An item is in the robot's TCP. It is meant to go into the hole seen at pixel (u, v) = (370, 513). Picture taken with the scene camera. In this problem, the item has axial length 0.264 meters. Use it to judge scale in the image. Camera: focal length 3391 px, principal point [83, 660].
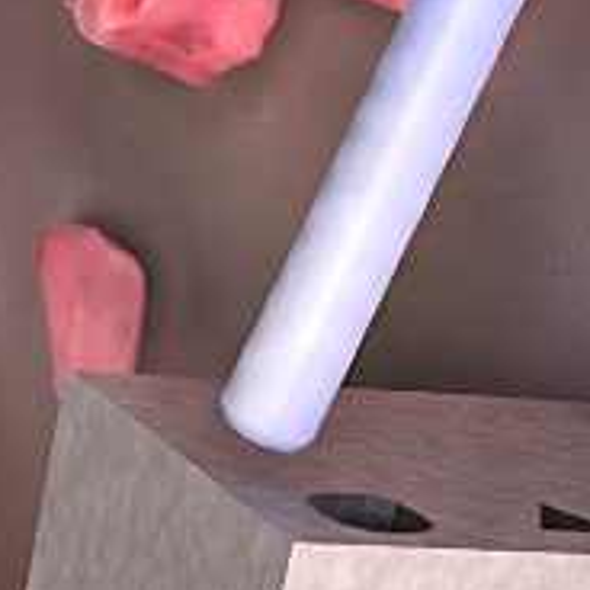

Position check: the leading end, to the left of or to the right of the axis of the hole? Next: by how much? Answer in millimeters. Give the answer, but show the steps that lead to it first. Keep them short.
Leading end at [260, 434], hole at [370, 513]
Gap along the axis ≈ 3.0 mm
Pushed straight in, it lands at [252, 472]
Its miss has a component of 123.7 px to the left
Scale that way ≈ 13.56 px/mm
Offset = 123.7 / 13.56 = 9.1 mm
=> 9.1 mm left
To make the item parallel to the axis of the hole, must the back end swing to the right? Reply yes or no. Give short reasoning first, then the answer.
Leading end at [260, 434]
30 mm back along its center line: [435, 66]
If it were straight, that would be at [340, 34]
The difference has a component of 99.3 px to the right
At about 14.04 px/mm, that's 99.3 / 14.04 = 7.1 mm
Its back end leans asin(7.1 / 30) = 14° that way, so its leading end points to the left
=> no
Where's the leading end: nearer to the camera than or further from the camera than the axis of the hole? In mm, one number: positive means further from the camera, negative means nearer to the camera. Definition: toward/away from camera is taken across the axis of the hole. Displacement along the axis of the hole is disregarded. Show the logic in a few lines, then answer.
Leading end at [260, 434], hole at [370, 513]
Gap along the axis ≈ 3.0 mm
Pushed straight in, it lands at [252, 472]
Its miss has a component of 16.6 px further from the camera
Scale that way ≈ 3.64 px/mm
Offset = 16.6 / 3.64 = 4.6 mm
=> 4.6
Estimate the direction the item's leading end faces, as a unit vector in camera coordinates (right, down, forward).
[-0.40, 0.85, 0.34]
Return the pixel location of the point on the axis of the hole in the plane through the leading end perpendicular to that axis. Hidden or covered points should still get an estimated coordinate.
[378, 474]
